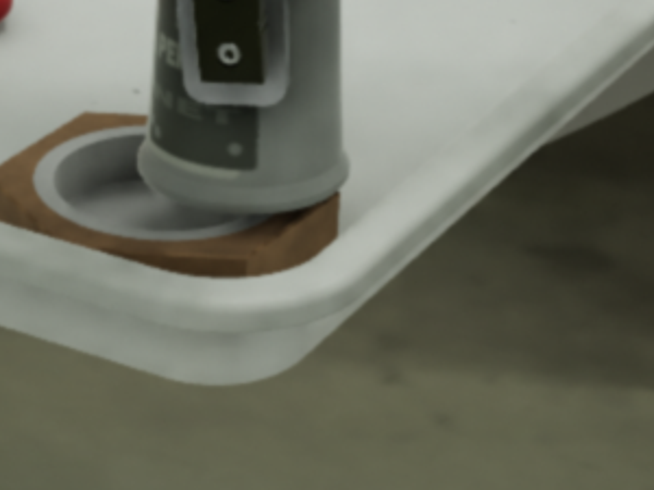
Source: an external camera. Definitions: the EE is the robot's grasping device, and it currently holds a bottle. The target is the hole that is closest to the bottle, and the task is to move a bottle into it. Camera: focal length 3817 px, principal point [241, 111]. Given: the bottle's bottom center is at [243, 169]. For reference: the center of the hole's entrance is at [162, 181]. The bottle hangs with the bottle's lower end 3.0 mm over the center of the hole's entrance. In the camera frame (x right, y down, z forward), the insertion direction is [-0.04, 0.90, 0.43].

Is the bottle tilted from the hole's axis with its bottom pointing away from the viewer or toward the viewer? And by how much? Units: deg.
1 degree toward
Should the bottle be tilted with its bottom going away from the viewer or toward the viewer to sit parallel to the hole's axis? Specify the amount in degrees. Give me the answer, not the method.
1 degree away
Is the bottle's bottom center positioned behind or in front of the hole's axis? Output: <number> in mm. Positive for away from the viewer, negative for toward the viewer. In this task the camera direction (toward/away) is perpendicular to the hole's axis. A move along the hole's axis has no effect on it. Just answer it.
1.4
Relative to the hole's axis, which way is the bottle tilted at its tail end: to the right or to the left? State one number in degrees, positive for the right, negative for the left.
-1
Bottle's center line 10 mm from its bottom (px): [244, 126]
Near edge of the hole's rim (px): [158, 230]
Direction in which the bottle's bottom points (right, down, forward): [-0.03, 0.91, 0.41]
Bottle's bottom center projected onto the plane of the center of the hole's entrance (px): [242, 181]
